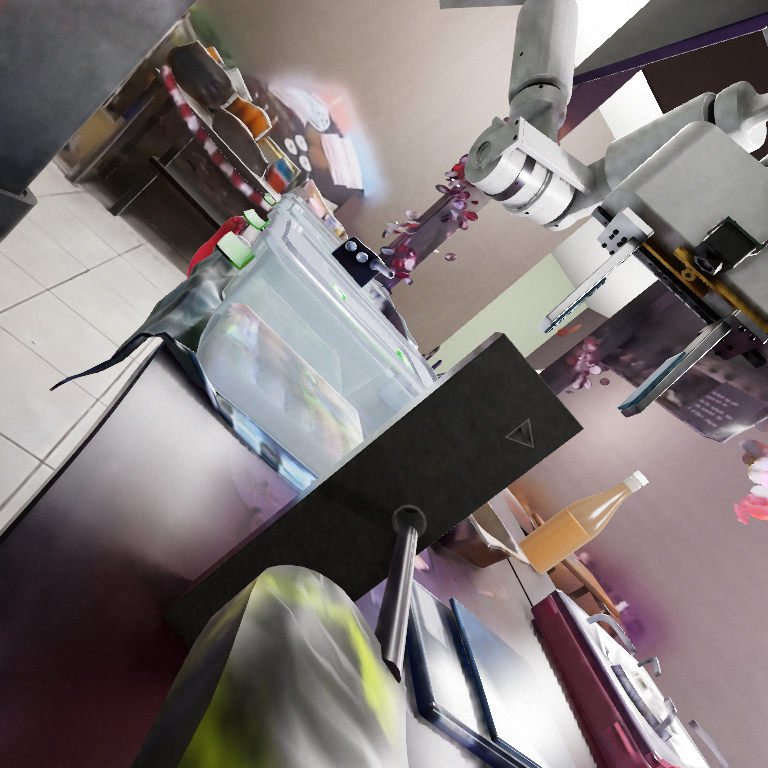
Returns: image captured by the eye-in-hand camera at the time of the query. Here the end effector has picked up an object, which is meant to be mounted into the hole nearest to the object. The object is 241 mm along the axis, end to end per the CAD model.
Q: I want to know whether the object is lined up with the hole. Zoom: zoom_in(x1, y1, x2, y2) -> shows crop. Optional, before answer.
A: zoom_in(360, 480, 460, 580)
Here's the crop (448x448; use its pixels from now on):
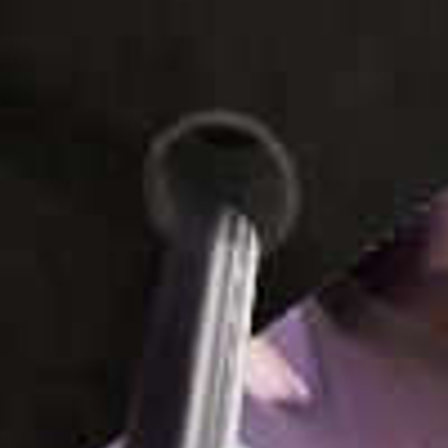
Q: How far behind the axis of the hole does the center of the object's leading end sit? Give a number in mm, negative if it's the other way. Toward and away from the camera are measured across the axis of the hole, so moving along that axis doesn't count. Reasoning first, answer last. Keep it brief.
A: Leading end at [213, 245], hole at [220, 189]
Gap along the axis ≈ 1.1 mm
Pushed straight in, it lands at [214, 240]
Its miss has a component of 51.4 px away from the viewer
Scale that way ≈ 10.55 px/mm
Offset = 51.4 / 10.55 = 4.9 mm
=> 4.9
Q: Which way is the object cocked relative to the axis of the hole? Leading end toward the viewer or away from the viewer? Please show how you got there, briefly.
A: If it were straight, the object would be seen about 24° from end-on
It's seen about 21° from end-on
Its rear end leans 24 - 21 = 3° toward the viewer, so its leading end points away from the viewer
=> Away
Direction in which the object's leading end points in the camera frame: [0.09, -0.06, 0.99]
